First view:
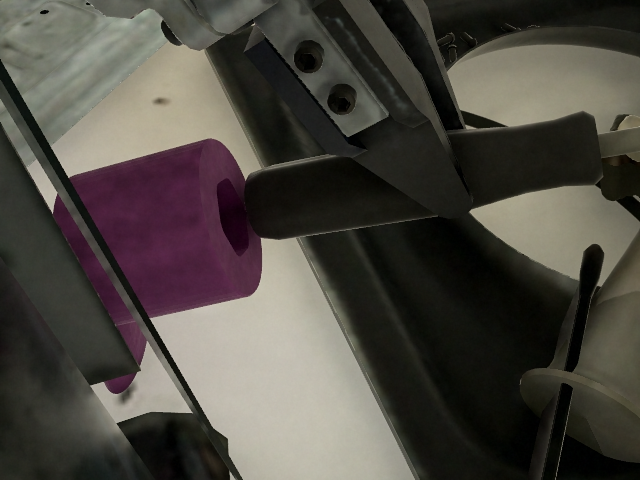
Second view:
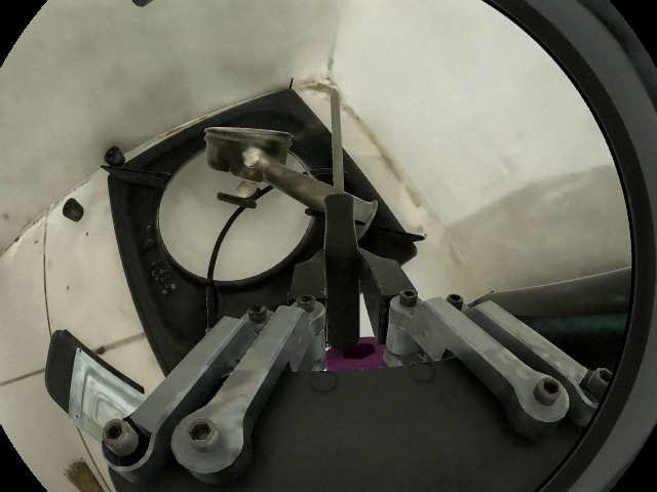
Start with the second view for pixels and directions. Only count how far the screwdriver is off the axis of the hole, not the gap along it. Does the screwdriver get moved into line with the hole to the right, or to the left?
right
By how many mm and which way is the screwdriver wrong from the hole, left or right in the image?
7.8 mm left
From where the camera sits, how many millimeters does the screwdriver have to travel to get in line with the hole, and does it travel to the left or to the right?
7.8 mm, to the right
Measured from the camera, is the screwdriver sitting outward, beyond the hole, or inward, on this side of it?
Outward
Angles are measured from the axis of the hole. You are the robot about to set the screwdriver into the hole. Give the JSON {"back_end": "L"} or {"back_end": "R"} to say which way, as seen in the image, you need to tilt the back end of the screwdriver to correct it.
{"back_end": "L"}
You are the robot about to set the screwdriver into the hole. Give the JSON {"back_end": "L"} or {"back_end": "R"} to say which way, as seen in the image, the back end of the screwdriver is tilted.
{"back_end": "R"}
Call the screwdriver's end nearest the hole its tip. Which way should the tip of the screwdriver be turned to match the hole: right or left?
Right
